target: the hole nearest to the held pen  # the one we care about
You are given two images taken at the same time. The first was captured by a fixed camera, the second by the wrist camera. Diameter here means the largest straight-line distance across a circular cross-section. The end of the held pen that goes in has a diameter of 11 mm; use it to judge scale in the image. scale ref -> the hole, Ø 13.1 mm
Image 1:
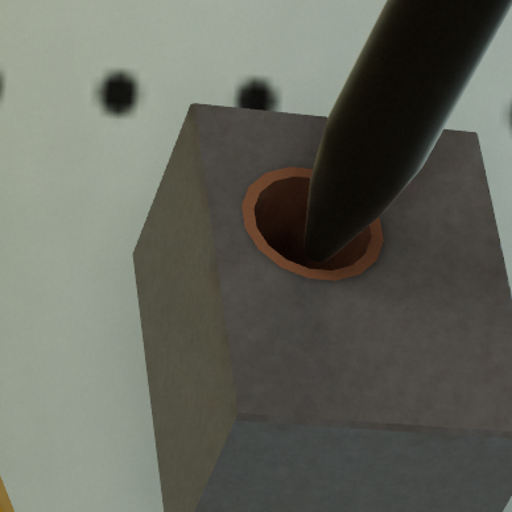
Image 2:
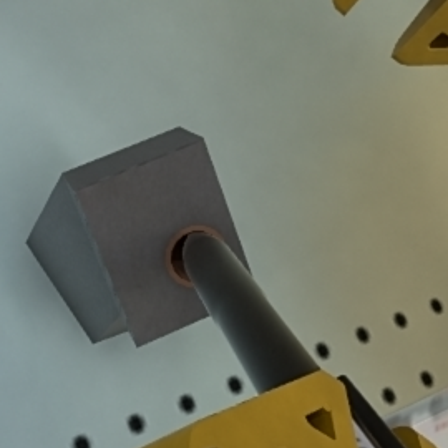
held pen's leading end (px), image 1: (317, 251)
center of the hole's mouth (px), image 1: (312, 223)
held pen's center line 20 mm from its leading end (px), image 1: (382, 125)
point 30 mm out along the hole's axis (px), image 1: (396, 36)
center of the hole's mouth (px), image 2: (196, 256)
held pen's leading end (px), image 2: (193, 238)
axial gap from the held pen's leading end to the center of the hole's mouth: 1 mm
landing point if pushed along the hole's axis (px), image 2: (192, 237)
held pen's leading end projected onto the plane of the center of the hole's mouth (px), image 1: (313, 258)
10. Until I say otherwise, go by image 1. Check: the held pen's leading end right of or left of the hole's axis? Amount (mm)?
2 mm right
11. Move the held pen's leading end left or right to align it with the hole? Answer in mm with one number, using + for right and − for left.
-2
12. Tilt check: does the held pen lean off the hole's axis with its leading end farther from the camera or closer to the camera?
closer
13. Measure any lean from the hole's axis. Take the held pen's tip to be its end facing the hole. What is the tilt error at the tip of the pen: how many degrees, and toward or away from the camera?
3° toward the camera
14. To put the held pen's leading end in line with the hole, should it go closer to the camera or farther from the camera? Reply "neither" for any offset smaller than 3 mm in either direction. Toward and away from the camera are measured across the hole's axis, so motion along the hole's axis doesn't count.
farther
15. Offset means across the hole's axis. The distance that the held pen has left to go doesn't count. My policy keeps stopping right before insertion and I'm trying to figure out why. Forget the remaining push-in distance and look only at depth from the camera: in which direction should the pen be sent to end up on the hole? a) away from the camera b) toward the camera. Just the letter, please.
a
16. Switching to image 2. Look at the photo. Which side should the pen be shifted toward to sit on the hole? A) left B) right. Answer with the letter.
B
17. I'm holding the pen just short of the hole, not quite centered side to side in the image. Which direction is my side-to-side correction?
Rightward.
